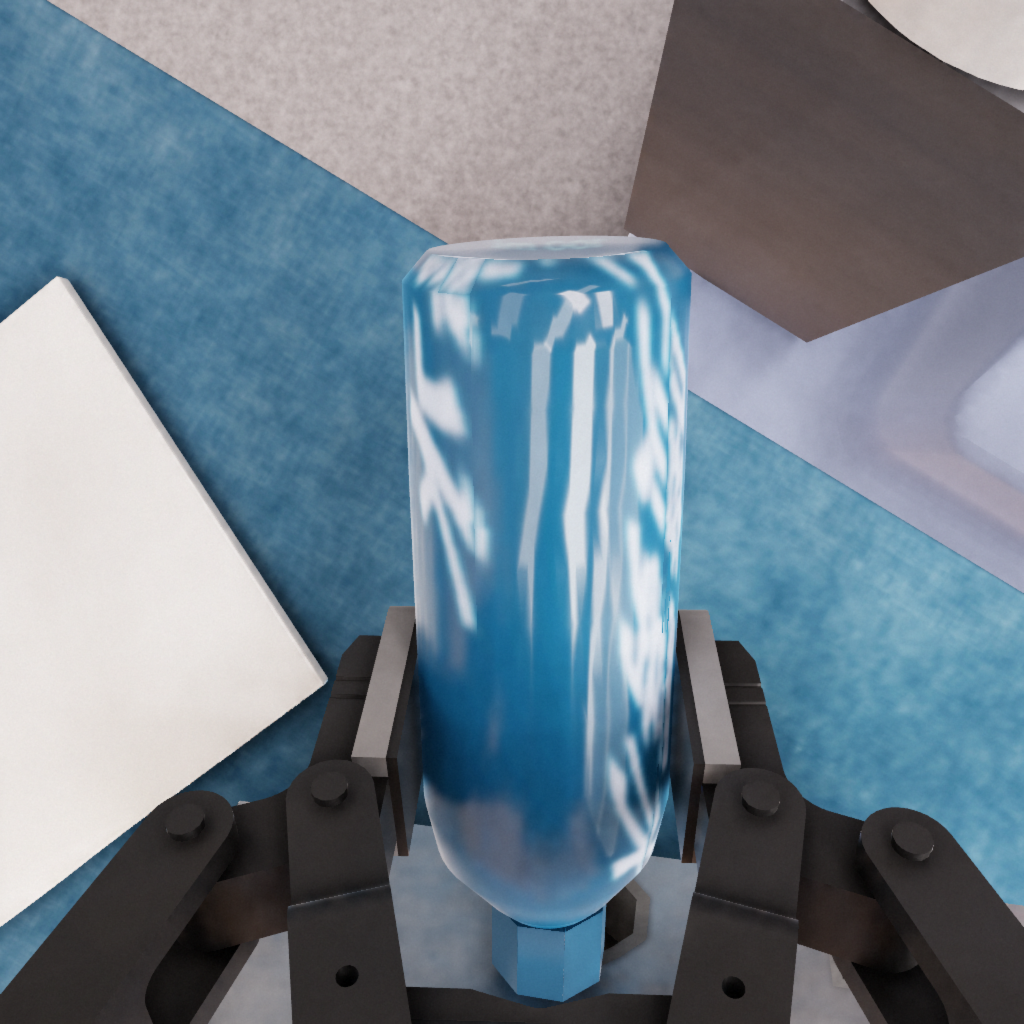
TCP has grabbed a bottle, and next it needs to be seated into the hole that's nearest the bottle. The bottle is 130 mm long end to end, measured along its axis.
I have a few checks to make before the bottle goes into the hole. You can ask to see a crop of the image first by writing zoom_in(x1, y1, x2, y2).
zoom_in(260, 434, 850, 1024)
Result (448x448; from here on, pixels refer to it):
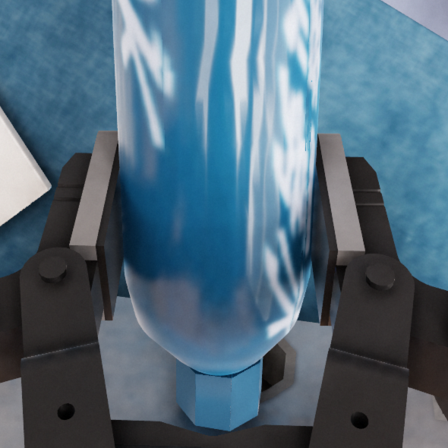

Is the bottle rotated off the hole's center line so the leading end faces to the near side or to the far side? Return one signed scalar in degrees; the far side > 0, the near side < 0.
-3

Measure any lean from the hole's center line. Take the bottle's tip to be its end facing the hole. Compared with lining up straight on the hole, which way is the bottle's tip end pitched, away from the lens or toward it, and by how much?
Toward the lens, 3°
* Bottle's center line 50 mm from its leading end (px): (219, 223)
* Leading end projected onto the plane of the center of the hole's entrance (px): (219, 406)
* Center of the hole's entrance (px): (244, 360)

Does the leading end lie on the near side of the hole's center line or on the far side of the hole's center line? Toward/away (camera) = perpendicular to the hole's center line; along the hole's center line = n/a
Near side

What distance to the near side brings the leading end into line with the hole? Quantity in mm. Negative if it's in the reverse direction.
-15.5
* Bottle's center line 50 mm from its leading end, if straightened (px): (221, 230)
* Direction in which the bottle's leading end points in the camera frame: [0.01, 0.94, 0.35]
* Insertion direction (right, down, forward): [0.01, 0.92, 0.39]

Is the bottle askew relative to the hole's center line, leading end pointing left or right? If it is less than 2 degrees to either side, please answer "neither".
neither
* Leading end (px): (219, 396)

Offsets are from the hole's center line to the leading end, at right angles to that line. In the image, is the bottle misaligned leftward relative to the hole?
Yes

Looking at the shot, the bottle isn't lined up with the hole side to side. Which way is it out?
Left
